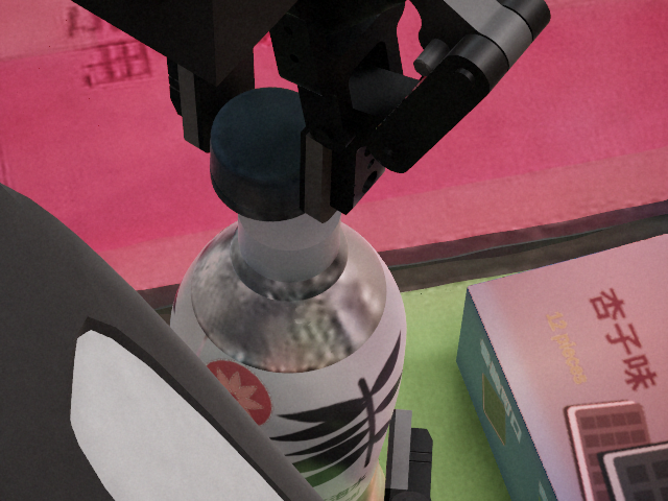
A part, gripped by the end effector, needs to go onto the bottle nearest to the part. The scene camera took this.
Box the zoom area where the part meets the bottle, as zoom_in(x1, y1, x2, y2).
zoom_in(180, 100, 390, 310)
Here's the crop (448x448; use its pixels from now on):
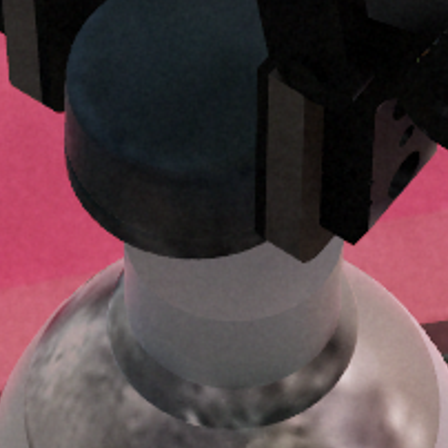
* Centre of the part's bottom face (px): (194, 154)
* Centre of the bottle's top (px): (233, 228)
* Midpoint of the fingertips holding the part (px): (206, 94)
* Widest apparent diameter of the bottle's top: 219 px
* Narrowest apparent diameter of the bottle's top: 180 px
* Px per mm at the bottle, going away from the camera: 6.8
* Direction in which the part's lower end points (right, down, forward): [-0.02, 0.55, 0.84]
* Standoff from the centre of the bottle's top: 4.2 mm
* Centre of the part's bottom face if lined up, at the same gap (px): (233, 208)
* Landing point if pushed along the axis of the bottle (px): (195, 174)
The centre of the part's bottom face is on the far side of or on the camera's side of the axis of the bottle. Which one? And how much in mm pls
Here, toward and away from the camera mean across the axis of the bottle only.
Far side, 8.2 mm
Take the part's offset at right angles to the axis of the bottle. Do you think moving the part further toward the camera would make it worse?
No
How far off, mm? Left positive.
4.7 mm
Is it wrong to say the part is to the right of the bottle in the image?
Yes
